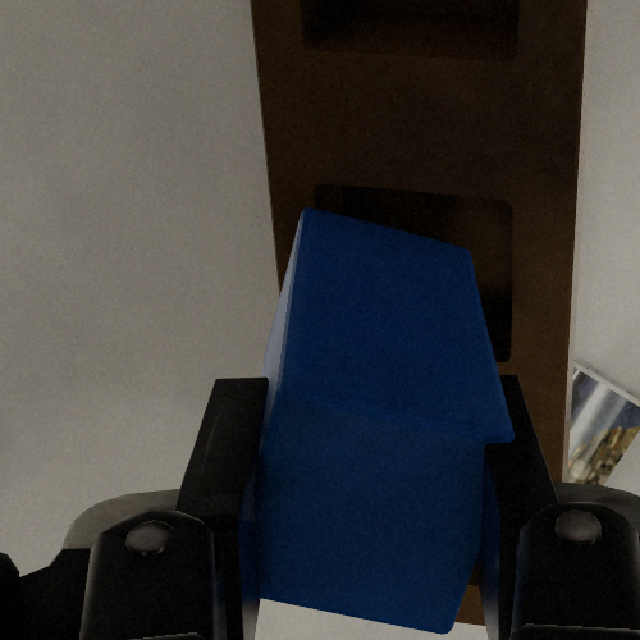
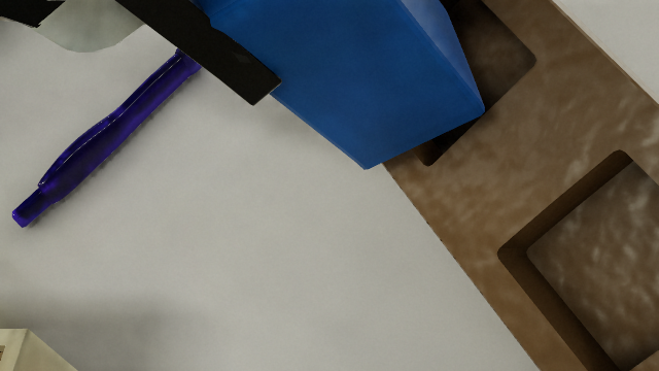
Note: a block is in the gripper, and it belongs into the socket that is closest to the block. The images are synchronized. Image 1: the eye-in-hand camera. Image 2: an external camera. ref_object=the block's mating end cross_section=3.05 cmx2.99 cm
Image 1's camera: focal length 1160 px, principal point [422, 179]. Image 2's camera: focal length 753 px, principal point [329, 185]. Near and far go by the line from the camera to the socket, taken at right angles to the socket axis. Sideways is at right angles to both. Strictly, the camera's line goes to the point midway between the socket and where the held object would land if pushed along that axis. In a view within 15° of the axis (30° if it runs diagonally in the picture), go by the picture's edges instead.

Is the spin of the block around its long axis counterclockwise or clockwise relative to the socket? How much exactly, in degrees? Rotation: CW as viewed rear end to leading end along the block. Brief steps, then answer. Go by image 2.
Across its leading end, its midline runs from [348, 118] to [466, 57]
Matched to the socket, that would run from [354, 131] to [458, 44]
So it's rolled about 16° clockwise
Answer: Clockwise, 16°
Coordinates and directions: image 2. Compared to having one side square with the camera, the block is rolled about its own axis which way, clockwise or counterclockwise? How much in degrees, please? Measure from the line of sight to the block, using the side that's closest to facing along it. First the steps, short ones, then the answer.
Across its leading end, its midline runs from [348, 118] to [466, 57]
Square to the camera, that would run from [357, 134] to [455, 41]
So it's rolled about 20° clockwise
Answer: Clockwise, 20°
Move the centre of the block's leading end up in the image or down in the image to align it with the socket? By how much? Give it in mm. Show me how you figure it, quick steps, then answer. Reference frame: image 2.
Leading end at [405, 88], socket at [435, 64]
Gap along the axis ≈ 6.8 mm
Pushed straight in, it lands at [419, 93]
Its miss has a component of 33.0 px down in the image
Scale that way ≈ 4.43 px/mm
Offset = 33.0 / 4.43 = 7.4 mm
Answer: Up, 7.4 mm
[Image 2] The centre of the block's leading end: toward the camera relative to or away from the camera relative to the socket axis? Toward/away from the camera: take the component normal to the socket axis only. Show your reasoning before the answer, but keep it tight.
Image 2: leading end at [405, 88], socket at [435, 64]
Image 1: leading end at [367, 306], socket at [414, 275]
Let g be the gap along the axis, d the offset away from image 2's camera, and s the offset downward in image 2
s ≈ 7.4 mm
In image 2 it looks 3.8 mm out along the axis: 0.49 g + 0.87 d - 0.04 s = 3.8
In image 1 it looks 7.4 mm out along the axis: 0.59 g - 0.62 d + 0.52 s = 7.4
Solving: g = 6.9 mm, d = 0.8 mm
Answer: Away
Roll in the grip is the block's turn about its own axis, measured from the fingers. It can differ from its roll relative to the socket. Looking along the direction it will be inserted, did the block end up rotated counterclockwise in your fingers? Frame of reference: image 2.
No
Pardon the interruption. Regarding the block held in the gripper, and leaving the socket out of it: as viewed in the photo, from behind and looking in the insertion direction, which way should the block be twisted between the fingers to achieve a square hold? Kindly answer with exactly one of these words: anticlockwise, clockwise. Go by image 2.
anticlockwise
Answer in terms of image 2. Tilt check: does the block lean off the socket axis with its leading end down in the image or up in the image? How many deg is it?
Down, 16°
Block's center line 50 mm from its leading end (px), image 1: [366, 470]
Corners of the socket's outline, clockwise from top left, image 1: [313, 183], [514, 197], [510, 363], [325, 345]
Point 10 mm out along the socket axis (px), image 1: [404, 309]
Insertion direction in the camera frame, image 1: [0.17, -0.49, 0.85]
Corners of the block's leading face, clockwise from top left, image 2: [335, 67], [446, 6], [487, 113], [363, 173]
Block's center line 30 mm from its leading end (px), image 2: [339, 18]
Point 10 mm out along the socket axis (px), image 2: [414, 55]
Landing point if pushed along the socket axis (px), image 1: [375, 283]
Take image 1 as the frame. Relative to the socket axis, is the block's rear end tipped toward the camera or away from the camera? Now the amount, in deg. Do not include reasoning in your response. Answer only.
Toward, 14°
